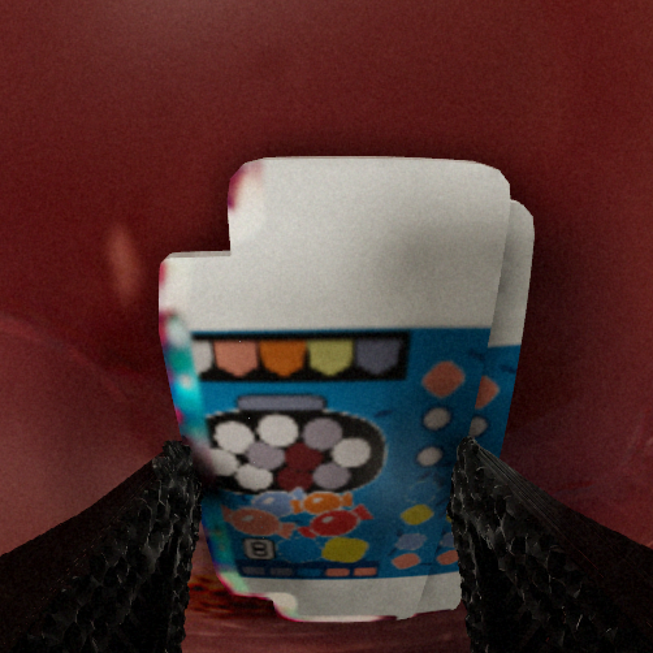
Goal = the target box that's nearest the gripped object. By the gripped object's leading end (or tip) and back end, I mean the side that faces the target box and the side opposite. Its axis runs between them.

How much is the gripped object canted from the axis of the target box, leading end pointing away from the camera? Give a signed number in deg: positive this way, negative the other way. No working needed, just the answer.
0
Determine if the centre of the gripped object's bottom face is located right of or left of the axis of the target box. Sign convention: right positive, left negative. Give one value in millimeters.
-11.1
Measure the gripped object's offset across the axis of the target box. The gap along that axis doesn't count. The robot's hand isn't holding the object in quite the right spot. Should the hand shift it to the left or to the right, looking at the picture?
It should shift it to the right.
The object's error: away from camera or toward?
Toward the camera.
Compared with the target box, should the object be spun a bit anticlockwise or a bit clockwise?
anticlockwise
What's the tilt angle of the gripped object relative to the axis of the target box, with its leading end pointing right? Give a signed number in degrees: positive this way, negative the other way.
0
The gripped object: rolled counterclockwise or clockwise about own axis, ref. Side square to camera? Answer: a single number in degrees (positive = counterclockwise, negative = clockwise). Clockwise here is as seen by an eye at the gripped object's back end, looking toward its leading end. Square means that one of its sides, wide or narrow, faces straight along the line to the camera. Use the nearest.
-1
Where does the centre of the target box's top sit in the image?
[373, 495]
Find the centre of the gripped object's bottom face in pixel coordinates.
[323, 476]
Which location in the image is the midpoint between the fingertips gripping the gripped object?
[324, 465]
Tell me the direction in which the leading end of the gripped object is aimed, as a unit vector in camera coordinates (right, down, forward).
[-0.02, -0.44, 0.90]
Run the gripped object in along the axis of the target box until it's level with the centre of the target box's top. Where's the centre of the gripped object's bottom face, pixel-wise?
[323, 473]
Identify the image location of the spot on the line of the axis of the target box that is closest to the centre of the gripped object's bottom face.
[373, 498]
